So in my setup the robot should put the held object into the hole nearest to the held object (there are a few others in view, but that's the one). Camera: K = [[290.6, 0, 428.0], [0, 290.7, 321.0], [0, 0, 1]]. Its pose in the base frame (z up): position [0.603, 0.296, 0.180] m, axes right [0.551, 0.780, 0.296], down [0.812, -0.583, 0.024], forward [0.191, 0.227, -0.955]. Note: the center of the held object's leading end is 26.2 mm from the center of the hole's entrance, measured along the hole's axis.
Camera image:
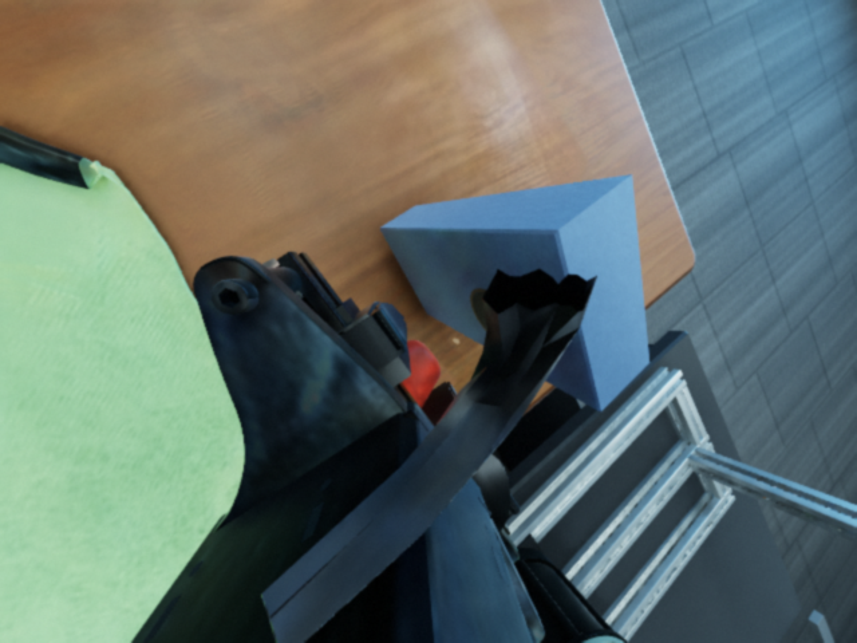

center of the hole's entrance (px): (498, 322)
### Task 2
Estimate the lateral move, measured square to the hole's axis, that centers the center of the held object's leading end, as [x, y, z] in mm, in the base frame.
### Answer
[4.3, 0.0, 8.0]
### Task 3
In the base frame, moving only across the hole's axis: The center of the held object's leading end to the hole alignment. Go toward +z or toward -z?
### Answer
+z
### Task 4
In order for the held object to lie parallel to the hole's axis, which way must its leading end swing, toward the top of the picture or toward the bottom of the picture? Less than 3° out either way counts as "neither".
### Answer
neither
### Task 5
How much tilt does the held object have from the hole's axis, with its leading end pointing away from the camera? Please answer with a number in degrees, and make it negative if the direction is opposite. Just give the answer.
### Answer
1
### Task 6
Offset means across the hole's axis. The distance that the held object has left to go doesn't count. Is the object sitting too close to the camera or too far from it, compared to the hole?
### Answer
Too far
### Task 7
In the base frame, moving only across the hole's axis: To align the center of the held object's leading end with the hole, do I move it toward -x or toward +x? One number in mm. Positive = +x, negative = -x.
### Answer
4.3
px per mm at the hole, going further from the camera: 1.1
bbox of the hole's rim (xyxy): [472, 291, 527, 352]
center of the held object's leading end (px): (430, 353)
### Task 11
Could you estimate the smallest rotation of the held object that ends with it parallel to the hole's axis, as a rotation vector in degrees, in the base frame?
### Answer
[1, 0, -1]
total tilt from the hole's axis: 1°
